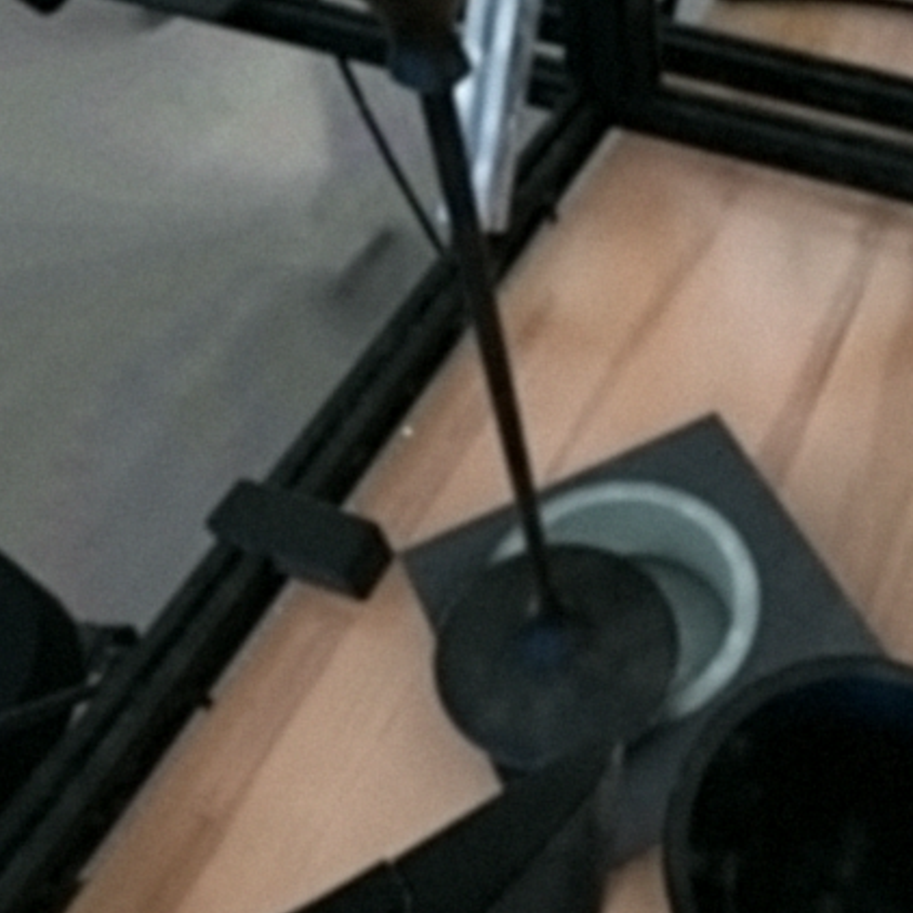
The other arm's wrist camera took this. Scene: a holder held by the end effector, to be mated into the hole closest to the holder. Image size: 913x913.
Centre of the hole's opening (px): (618, 598)
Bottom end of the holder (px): (559, 652)
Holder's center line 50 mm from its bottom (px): (540, 564)
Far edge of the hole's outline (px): (591, 503)
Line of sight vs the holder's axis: 26°
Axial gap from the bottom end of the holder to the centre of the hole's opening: 4.5 mm

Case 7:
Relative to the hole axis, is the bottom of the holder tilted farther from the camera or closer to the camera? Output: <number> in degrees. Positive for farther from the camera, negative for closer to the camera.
0

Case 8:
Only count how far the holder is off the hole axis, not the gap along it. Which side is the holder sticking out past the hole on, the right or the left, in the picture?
left

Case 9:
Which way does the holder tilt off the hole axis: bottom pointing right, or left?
Left

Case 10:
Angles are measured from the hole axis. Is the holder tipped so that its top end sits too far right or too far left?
right

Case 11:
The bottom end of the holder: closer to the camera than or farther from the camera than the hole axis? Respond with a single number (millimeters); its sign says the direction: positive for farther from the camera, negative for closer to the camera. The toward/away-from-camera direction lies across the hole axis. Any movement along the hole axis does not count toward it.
-13.9

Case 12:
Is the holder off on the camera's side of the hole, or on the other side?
the camera's side
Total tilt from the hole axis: 3°
